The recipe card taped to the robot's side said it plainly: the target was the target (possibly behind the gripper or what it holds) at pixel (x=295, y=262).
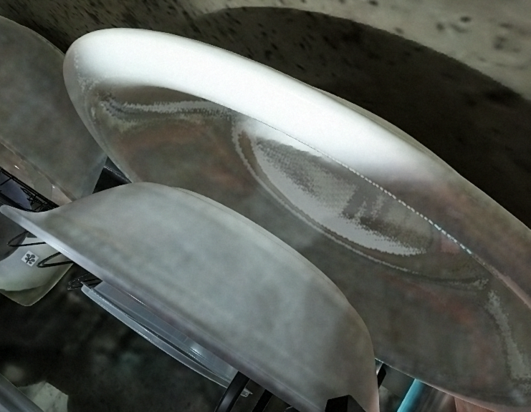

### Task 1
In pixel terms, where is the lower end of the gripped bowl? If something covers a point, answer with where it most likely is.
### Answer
[254, 252]

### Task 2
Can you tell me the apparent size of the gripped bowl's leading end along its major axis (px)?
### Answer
226 px

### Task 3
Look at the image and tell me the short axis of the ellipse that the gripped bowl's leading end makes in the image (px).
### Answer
45 px

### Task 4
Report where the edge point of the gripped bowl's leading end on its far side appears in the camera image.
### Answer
[247, 269]

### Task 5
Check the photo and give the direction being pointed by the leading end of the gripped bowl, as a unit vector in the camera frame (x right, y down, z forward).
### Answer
[0.54, -0.80, 0.27]

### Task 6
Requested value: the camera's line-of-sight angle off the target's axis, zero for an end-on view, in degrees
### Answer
77°

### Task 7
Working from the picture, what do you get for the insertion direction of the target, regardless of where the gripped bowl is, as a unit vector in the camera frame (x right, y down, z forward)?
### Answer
[0.55, -0.79, 0.28]

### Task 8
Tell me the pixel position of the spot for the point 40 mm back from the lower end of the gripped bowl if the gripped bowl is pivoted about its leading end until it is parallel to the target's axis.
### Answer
[200, 331]

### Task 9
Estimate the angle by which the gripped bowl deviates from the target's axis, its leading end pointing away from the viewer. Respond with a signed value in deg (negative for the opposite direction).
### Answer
0

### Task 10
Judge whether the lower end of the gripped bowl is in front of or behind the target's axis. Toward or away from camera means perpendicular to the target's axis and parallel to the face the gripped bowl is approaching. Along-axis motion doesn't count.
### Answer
Behind

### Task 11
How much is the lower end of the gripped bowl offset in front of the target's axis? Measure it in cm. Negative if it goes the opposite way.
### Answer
-1.96
